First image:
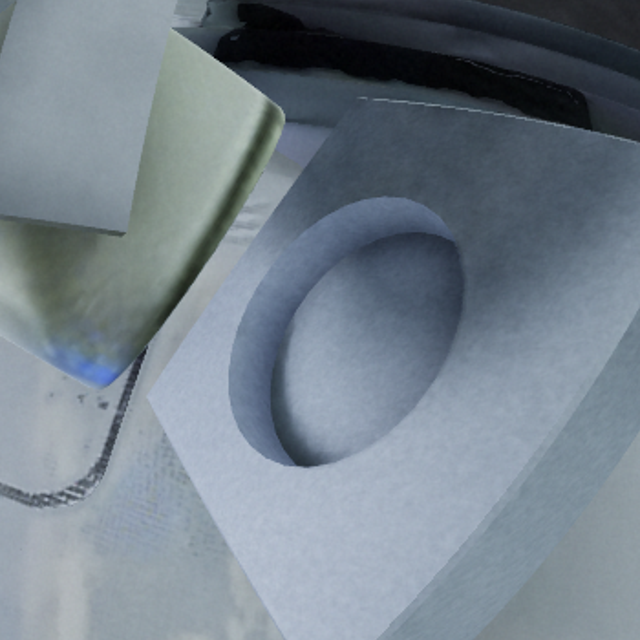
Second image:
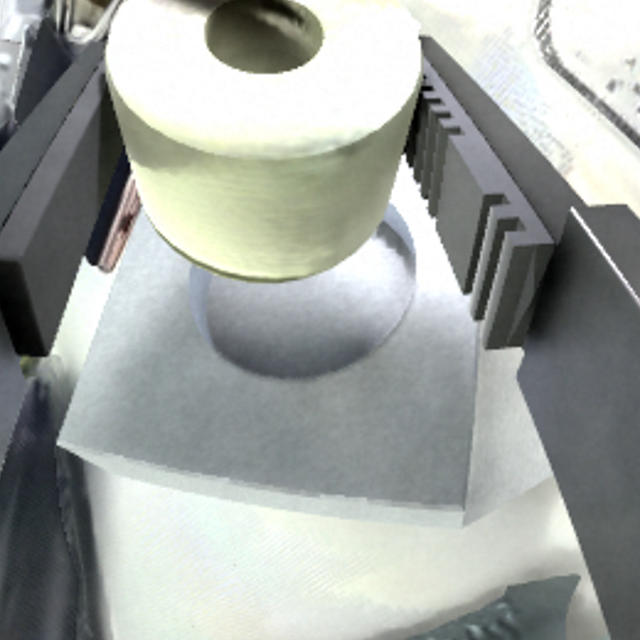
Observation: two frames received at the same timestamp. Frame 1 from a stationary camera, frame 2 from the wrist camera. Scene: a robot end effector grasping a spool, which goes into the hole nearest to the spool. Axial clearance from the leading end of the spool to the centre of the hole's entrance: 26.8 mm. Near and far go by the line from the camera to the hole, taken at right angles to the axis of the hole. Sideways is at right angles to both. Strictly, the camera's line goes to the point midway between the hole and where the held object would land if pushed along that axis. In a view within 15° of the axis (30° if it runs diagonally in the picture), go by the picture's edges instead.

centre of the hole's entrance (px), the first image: (330, 320)
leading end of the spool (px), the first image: (184, 246)
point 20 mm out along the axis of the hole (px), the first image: (235, 253)
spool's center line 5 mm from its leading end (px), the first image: (151, 224)
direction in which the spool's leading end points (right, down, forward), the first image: [0.79, 0.50, 0.37]
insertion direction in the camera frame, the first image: [0.70, 0.39, 0.60]
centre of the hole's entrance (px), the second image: (298, 267)
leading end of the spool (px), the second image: (265, 171)
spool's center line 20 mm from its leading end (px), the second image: (264, 85)
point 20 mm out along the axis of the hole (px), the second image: (273, 209)
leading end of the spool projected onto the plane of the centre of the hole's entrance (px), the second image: (300, 255)
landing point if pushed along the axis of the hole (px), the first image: (319, 335)

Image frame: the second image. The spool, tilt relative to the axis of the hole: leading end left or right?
left

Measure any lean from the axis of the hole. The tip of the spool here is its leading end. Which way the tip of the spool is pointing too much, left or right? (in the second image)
It points too much to the left.

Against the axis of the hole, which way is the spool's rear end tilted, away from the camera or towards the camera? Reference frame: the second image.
towards

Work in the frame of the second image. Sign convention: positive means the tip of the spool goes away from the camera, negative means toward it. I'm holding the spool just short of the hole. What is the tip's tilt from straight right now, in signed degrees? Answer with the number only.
8

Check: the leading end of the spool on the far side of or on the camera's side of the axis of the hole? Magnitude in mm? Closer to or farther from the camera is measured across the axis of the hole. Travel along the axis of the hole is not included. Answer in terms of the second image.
3 mm to the far side

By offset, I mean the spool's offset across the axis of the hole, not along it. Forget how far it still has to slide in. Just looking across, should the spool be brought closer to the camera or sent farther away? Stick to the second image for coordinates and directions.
closer

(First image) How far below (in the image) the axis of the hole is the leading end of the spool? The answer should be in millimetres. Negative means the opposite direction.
3

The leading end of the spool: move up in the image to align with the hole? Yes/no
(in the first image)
yes
